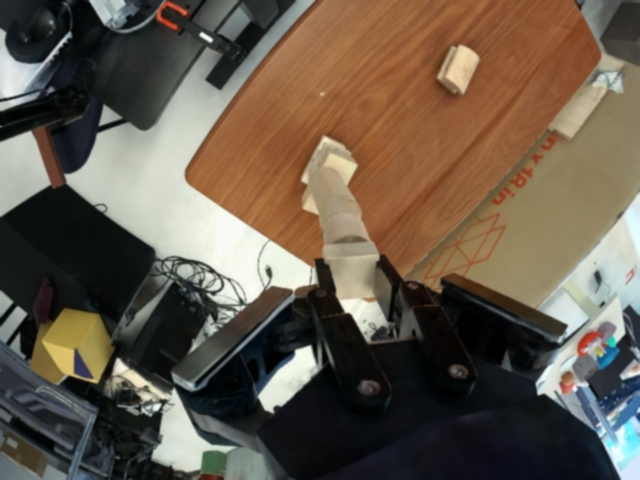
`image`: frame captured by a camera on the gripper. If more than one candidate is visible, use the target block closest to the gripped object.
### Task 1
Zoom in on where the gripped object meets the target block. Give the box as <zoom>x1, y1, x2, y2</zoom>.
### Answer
<zoom>280, 200, 380, 300</zoom>
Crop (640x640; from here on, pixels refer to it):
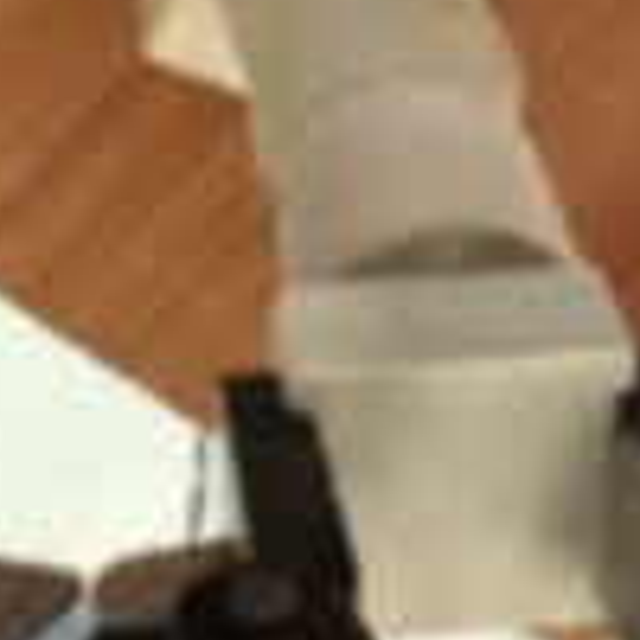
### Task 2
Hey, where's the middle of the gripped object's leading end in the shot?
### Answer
[431, 410]
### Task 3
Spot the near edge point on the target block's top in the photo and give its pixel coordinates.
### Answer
[416, 230]
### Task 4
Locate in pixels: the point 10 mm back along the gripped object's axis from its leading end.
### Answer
[449, 476]
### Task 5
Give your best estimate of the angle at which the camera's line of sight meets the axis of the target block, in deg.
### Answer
34.1°
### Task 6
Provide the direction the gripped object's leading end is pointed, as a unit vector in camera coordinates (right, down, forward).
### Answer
[-0.09, -0.51, 0.86]
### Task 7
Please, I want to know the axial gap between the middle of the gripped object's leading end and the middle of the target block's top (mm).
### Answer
3.4 mm
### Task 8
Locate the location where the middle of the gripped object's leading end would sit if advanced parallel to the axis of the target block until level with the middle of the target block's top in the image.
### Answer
[426, 390]
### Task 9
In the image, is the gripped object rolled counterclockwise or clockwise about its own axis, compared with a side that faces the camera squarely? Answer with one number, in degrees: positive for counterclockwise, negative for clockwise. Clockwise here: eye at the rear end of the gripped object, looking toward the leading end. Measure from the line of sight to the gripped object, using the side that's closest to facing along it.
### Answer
-14.2
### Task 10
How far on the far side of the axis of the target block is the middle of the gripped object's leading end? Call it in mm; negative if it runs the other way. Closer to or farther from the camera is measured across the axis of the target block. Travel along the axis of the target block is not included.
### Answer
2.3
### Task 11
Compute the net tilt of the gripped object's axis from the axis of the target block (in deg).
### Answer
1.6°
